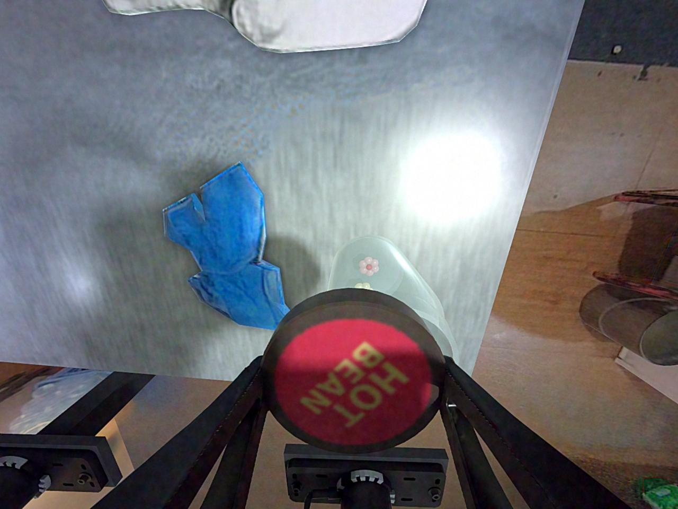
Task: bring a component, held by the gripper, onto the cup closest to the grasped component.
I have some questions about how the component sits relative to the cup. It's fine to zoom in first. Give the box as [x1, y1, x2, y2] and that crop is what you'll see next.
[140, 149, 500, 509]
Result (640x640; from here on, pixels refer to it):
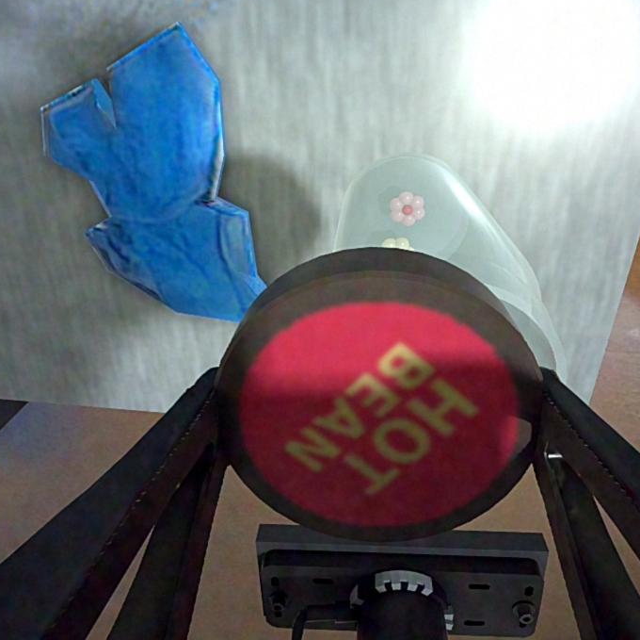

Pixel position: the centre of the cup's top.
[446, 383]

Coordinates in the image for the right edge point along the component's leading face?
[527, 368]

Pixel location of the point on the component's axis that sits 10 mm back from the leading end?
[377, 418]

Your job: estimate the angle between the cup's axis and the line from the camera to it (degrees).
44

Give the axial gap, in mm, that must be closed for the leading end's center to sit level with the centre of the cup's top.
6 mm

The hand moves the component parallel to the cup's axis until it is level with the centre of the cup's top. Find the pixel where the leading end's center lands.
[375, 365]

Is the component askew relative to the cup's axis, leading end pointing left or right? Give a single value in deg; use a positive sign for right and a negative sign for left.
-1

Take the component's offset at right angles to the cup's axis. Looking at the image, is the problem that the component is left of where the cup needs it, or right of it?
It's left of it.

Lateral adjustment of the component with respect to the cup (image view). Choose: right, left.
Right

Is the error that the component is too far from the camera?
No

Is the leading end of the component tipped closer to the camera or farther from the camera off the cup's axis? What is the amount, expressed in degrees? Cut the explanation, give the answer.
1° farther

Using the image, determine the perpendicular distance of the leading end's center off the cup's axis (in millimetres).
19

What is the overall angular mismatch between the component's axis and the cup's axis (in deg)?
1
